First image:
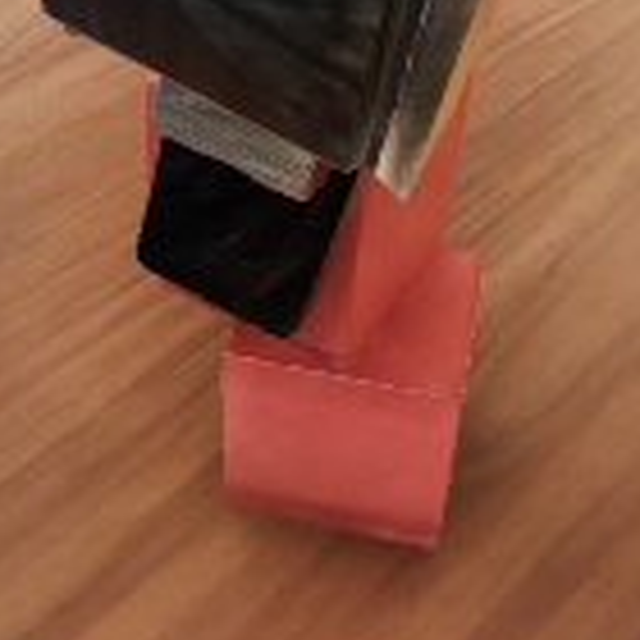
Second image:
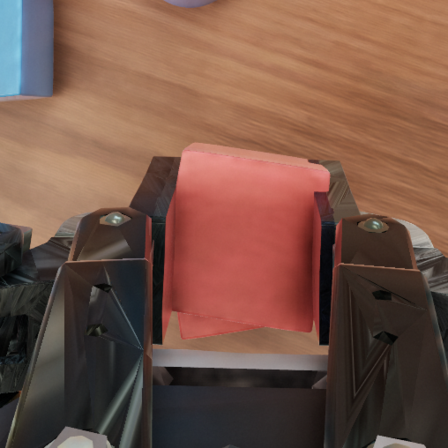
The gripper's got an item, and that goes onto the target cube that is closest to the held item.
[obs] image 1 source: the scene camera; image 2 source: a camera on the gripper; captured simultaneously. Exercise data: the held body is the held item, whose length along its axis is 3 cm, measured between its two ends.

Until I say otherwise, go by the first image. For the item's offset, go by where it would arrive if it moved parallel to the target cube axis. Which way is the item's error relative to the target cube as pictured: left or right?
Left

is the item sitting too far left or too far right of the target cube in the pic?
too far left

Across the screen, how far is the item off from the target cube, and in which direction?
8.3 mm to the left

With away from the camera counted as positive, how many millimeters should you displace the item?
-5.3 mm

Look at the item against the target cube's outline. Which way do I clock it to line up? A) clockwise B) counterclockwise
B
